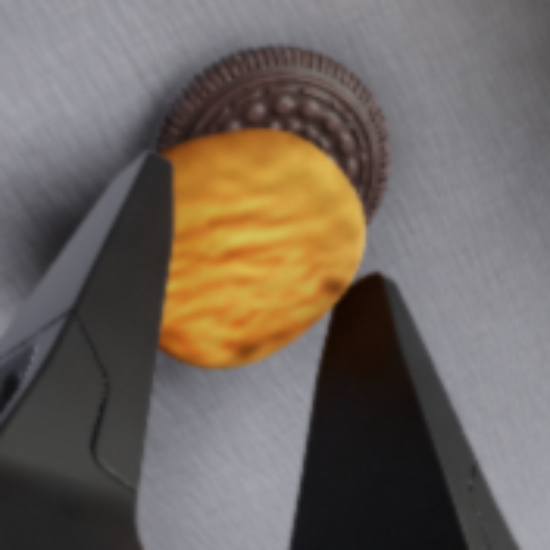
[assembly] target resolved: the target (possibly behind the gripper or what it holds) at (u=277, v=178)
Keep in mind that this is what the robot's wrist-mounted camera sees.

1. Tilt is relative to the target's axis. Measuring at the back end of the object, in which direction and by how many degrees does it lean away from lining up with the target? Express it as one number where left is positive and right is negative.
-3°
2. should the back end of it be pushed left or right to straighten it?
left
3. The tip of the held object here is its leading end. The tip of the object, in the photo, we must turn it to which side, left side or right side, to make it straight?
right
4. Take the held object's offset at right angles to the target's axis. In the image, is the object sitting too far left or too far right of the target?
Left
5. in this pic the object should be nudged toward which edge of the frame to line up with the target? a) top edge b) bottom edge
a
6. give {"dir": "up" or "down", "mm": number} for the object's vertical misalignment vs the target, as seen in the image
{"dir": "down", "mm": 10}
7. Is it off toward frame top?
No
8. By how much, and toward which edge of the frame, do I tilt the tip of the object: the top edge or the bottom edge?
7° toward the bottom edge
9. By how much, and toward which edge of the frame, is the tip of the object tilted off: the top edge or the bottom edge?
7° toward the top edge
